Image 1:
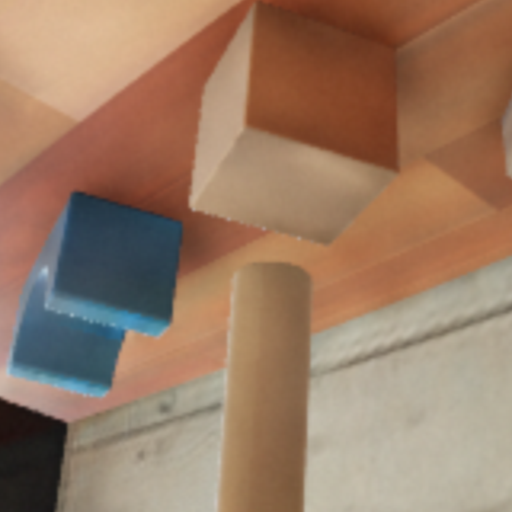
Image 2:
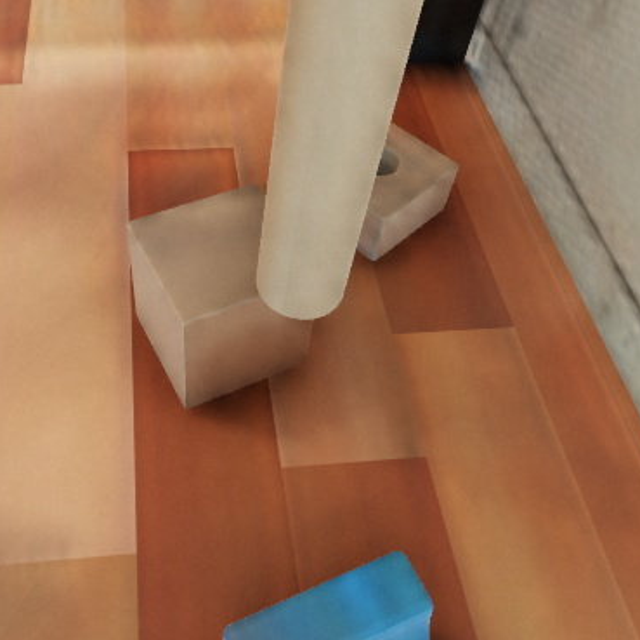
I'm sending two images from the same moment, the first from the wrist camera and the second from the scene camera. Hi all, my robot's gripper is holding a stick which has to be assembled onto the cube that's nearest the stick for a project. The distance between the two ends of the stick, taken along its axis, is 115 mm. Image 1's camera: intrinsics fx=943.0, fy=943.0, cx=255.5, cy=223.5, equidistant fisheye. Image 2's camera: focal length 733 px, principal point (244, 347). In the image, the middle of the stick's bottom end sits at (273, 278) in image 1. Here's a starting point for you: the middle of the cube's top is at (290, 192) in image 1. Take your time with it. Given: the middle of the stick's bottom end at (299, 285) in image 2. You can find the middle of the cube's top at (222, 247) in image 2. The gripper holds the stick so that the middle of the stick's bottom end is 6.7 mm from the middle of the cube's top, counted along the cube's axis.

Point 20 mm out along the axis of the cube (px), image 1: (284, 291)
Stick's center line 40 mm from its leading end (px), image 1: (263, 480)
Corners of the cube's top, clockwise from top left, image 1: (243, 125), (401, 174), (329, 248), (187, 209)
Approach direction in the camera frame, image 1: [0.07, -0.85, 0.53]
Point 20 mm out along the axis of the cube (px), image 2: (225, 165)
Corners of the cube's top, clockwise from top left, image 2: (124, 220), (256, 180), (324, 274), (182, 325)
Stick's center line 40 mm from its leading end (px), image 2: (343, 87)
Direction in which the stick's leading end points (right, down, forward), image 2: [-0.08, 0.58, 0.81]
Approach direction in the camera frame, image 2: [-0.05, 0.58, 0.81]
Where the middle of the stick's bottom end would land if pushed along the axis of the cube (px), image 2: (295, 310)
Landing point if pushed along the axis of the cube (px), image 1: (275, 248)
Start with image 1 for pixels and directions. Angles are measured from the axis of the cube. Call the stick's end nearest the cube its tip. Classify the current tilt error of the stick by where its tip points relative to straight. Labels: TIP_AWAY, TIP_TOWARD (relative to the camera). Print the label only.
TIP_TOWARD
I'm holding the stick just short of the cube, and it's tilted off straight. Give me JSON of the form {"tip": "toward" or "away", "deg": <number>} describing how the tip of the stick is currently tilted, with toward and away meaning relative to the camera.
{"tip": "toward", "deg": 2}
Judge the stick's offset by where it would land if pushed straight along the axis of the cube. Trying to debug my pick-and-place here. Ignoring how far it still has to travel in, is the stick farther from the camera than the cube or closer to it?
Farther
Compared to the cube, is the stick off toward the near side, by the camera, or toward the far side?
Toward the far side, 20.1 mm.
